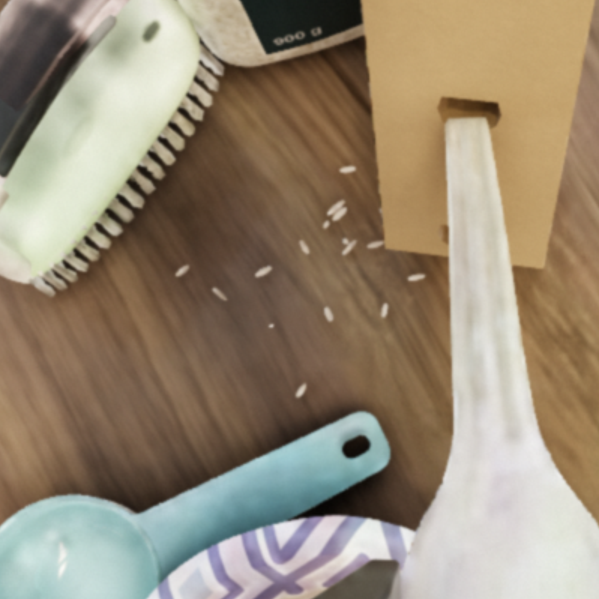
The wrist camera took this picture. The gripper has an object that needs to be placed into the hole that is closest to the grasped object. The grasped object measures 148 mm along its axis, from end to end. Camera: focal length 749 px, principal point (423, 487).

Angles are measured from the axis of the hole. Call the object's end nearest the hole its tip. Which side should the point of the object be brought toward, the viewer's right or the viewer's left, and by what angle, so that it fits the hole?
The viewer's right, 11°

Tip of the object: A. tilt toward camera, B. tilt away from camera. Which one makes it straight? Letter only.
A

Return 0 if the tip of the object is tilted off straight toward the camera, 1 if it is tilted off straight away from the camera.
1

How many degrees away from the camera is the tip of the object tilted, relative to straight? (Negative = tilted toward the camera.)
9°
